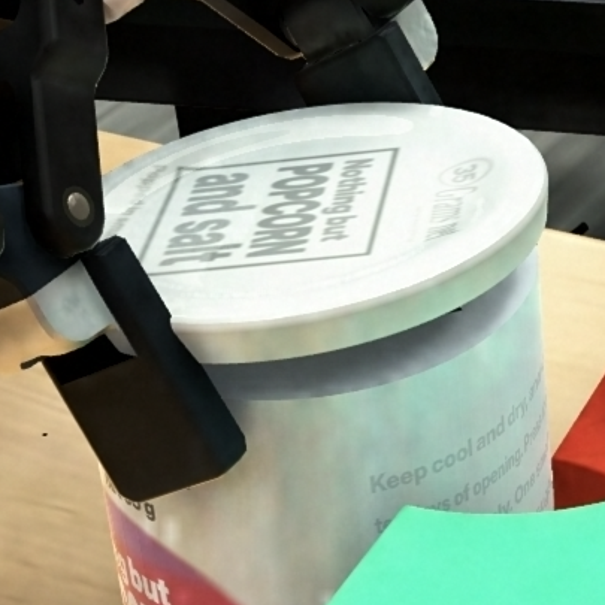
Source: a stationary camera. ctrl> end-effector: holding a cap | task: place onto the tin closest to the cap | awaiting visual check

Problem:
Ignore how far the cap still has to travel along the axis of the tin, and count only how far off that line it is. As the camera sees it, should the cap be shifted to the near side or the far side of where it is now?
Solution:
the far side
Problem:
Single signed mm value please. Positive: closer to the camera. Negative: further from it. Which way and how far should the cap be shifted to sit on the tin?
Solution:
-3.2
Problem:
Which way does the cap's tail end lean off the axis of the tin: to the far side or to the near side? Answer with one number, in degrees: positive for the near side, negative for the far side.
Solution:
-6
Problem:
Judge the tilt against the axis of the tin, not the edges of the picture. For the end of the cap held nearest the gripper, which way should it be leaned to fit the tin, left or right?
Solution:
right
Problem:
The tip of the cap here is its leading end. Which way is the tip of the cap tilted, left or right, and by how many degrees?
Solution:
Right, 4 degrees
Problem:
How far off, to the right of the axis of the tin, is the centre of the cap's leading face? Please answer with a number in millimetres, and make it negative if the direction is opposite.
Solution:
-0.3
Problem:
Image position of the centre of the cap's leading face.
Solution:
(298, 243)
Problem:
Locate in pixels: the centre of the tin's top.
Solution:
(302, 266)
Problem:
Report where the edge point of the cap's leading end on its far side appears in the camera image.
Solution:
(288, 150)
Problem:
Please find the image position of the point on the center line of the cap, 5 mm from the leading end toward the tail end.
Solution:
(293, 214)
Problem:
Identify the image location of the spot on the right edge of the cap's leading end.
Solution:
(546, 199)
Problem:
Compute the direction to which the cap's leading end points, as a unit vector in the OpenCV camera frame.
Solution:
[0.17, 0.90, 0.41]
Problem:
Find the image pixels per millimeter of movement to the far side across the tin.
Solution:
3.2
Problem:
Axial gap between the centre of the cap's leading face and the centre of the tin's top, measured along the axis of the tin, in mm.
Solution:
6.0 mm
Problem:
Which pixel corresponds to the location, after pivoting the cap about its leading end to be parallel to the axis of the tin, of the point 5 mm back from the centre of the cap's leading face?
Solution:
(295, 215)
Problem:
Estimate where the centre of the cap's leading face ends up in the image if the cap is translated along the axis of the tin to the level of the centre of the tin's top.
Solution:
(302, 276)
